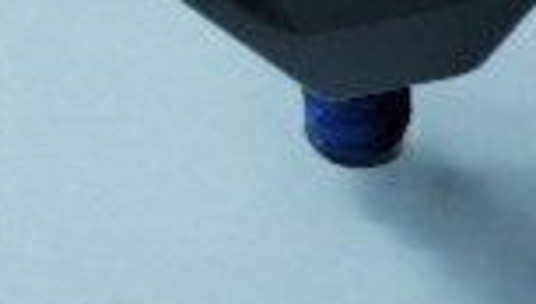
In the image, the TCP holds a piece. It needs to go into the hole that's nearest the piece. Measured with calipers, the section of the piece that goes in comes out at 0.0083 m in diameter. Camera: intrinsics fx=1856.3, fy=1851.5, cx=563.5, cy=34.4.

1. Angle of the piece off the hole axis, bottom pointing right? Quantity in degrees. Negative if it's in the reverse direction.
1
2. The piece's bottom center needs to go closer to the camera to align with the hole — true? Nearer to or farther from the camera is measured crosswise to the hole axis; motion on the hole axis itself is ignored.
no
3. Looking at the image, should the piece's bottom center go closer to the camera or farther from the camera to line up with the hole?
farther
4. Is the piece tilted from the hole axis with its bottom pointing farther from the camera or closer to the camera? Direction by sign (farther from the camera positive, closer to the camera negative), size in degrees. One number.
7
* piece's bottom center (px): [358, 113]
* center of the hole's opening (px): [361, 122]
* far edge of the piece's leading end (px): [356, 67]
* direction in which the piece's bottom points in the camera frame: [-0.05, 0.53, 0.85]
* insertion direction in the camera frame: [-0.06, 0.64, 0.77]
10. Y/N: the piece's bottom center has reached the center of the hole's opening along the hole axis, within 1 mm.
no
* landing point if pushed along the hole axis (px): [360, 163]
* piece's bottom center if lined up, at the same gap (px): [359, 72]
